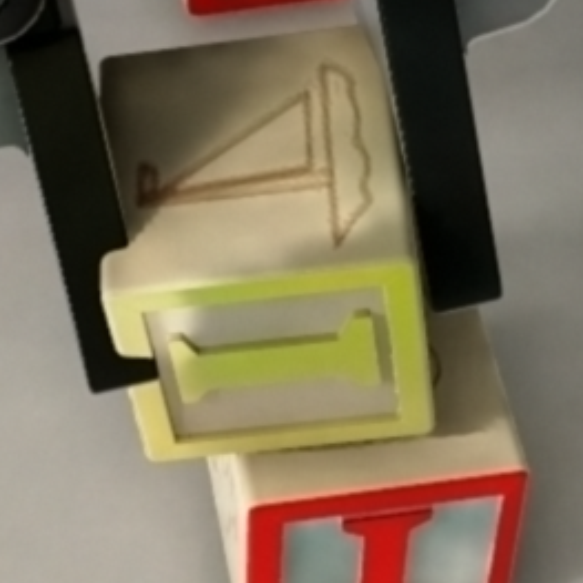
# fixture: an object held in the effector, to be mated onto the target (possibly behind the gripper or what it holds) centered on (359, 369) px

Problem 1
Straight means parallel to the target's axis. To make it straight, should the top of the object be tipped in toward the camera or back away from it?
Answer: It should be tipped 2 degrees back away from the camera.

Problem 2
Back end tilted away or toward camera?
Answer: toward

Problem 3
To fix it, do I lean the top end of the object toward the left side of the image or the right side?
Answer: Right side

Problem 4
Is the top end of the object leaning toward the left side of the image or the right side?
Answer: Left side

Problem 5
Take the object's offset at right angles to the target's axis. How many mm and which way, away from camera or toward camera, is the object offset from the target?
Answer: 3.1 mm away from the camera.

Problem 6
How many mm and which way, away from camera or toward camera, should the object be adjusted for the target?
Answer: 3.1 mm toward the camera.

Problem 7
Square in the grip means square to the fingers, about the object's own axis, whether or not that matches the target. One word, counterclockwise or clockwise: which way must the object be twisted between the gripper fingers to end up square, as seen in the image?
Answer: counterclockwise

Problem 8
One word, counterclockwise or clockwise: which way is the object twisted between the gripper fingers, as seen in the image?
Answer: clockwise

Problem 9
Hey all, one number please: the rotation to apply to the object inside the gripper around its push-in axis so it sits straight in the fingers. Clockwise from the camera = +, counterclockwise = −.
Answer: -8°

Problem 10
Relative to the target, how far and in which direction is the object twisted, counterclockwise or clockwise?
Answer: It's twisted 7° clockwise.

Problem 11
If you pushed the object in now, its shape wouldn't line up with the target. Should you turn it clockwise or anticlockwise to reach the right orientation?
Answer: Turn it anticlockwise.

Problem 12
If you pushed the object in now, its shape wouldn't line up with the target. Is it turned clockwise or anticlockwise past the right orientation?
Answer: It's turned clockwise past it.

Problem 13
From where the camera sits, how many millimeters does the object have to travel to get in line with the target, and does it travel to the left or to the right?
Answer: 8.5 mm, to the right

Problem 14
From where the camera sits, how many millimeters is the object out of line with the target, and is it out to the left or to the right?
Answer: 8.5 mm, to the left
